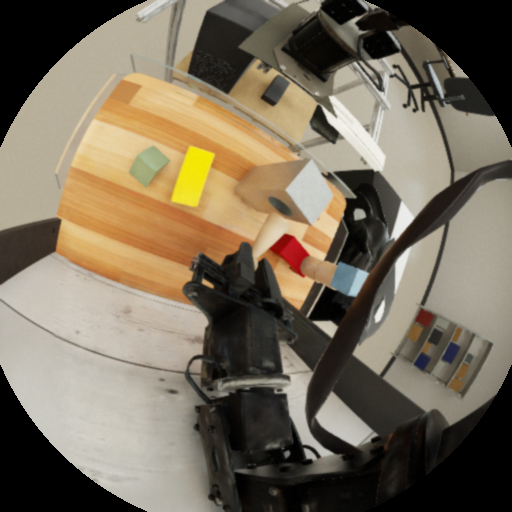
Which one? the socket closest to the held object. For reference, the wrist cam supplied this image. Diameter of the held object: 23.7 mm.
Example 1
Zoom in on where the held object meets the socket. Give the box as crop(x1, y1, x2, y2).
crop(220, 160, 330, 270)
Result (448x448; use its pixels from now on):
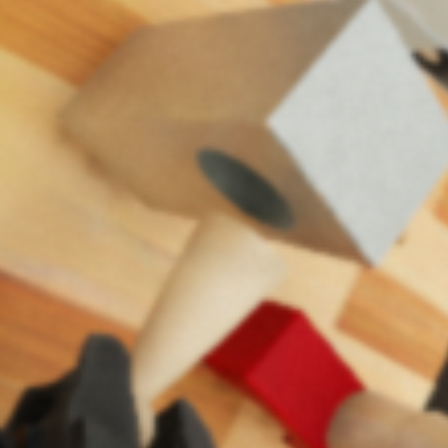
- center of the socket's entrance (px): (245, 190)
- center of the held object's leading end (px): (245, 243)
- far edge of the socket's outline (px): (234, 205)
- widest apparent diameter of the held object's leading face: 105 px
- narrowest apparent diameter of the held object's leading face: 28 px
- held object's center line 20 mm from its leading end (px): (192, 312)
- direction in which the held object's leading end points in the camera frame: [0.61, -0.79, 0.05]
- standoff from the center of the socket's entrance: 10 mm
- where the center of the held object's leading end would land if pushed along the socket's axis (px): (270, 212)
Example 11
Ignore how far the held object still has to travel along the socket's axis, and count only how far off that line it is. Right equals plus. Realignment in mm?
-8 mm
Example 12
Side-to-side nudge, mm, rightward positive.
-8 mm
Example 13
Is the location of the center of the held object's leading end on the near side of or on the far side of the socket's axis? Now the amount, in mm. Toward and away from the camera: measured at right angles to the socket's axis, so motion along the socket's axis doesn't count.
Unclear from this view: somewhere between 6 mm to the near side and 6 mm to the far side. A closer look or another angle would help.
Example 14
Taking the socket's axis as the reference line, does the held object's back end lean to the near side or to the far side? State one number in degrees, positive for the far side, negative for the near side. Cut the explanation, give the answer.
1
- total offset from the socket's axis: 8 mm
